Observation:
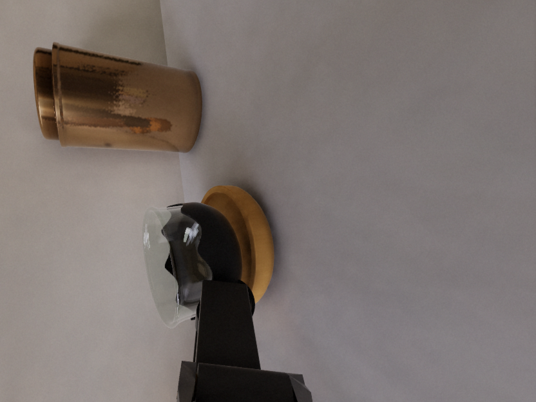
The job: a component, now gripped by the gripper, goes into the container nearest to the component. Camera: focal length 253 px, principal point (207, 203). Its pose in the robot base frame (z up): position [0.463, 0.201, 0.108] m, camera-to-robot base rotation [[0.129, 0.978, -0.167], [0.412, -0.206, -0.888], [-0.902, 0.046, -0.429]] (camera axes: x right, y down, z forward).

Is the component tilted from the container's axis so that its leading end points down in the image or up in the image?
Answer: Up

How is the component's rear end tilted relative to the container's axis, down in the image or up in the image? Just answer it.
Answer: Down

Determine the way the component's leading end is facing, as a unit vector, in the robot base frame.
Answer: [-0.07, 0.00, -1.00]

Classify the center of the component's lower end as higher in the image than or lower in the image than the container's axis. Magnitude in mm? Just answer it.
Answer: 3 mm lower

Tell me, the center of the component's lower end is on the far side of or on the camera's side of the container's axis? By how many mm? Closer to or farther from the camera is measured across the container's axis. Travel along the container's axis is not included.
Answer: 9 mm to the camera's side

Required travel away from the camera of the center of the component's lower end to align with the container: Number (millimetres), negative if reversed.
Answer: 9

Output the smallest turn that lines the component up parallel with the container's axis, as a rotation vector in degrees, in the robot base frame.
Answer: [0, -4, 0]
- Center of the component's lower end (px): (221, 250)
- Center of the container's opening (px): (219, 246)
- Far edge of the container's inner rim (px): (198, 249)
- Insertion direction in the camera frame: [0.90, -0.05, 0.43]
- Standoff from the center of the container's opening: 3 mm
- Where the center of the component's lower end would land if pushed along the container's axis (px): (225, 250)
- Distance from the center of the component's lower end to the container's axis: 10 mm
